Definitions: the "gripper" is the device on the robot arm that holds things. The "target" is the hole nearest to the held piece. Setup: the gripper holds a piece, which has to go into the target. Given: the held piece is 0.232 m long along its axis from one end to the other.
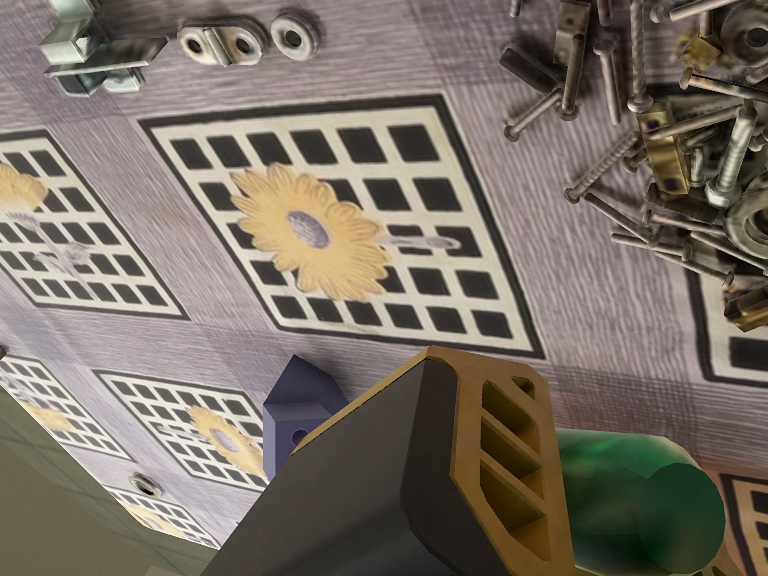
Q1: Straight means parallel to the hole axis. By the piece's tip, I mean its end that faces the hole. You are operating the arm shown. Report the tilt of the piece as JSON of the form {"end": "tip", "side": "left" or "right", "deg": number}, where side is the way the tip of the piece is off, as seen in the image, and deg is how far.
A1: {"end": "tip", "side": "left", "deg": 3}
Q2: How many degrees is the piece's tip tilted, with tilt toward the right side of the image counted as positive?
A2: -3°
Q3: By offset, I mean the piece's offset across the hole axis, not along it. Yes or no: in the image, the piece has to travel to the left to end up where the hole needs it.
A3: No
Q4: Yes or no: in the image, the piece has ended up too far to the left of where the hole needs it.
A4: Yes
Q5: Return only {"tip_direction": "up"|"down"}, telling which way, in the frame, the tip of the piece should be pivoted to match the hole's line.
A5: {"tip_direction": "up"}
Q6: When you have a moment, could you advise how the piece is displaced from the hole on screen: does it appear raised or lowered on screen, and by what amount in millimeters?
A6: Raised, 3.9 mm
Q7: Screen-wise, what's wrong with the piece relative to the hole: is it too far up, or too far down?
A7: It's too far up on the screen.
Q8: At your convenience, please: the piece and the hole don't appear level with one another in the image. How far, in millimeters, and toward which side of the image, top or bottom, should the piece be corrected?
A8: Toward the bottom, 3.9 mm
